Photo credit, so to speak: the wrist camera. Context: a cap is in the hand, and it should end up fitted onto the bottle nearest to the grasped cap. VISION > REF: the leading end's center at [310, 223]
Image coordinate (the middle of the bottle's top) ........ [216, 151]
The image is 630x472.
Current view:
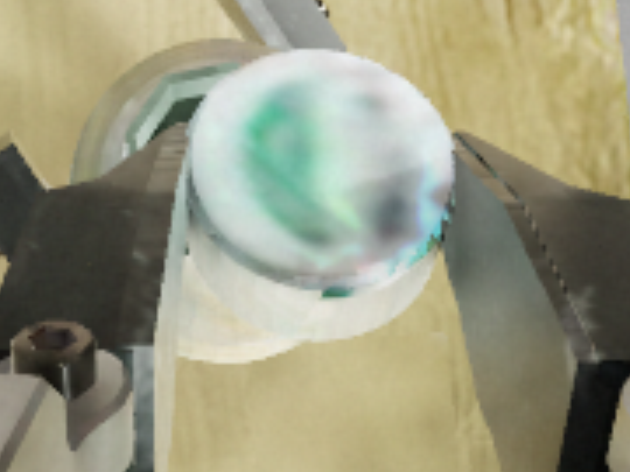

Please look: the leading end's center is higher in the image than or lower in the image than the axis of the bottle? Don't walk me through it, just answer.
Lower
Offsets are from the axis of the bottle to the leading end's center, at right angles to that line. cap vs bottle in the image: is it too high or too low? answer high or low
low
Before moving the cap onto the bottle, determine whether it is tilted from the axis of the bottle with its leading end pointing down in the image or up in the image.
Down
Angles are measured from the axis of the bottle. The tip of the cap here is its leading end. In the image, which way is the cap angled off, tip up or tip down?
Tip down
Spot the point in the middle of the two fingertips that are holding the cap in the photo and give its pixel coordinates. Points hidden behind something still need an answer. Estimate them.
[313, 154]
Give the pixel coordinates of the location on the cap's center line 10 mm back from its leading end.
[318, 180]
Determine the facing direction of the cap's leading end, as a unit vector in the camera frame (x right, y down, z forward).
[0.00, 0.46, 0.89]
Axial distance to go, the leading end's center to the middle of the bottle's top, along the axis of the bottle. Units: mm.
Hard to tell when looking along the axis: roughly 15 to 31 mm. A side view would settle it.
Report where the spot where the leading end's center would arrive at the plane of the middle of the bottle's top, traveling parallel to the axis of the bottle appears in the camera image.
[301, 235]
